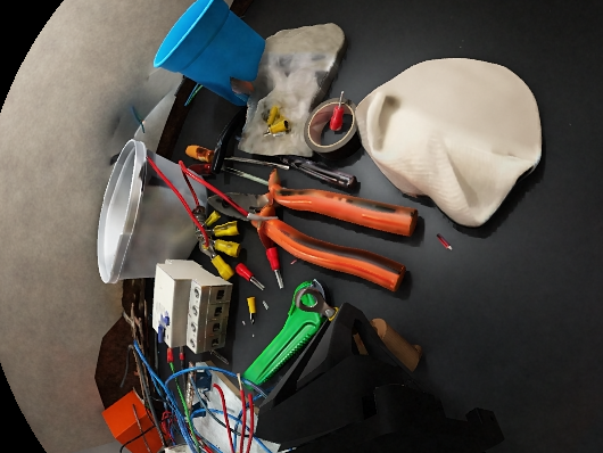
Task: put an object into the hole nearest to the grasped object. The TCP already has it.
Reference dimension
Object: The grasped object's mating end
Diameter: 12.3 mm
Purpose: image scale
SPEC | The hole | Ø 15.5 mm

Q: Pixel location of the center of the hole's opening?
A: [368, 336]
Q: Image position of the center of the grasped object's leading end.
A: [356, 326]
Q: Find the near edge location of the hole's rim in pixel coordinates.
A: [373, 340]
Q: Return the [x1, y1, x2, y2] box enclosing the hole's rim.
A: [358, 326, 377, 346]
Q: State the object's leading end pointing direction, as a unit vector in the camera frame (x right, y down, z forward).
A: [0.76, 0.56, 0.32]
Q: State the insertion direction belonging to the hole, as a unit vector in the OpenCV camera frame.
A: [0.67, 0.70, 0.26]
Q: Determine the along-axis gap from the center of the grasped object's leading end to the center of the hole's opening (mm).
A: 9.4 mm
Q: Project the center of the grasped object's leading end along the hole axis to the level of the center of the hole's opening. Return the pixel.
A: [366, 334]
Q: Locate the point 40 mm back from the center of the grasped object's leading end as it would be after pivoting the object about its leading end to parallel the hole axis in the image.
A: [310, 286]
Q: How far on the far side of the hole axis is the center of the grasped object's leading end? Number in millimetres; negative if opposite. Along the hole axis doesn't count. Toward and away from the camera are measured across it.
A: 2.8
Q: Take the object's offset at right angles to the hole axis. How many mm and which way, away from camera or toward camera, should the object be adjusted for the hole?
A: 2.8 mm toward the camera.
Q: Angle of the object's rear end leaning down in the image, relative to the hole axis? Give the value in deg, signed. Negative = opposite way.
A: 10.4
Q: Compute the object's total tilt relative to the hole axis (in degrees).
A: 10.5°
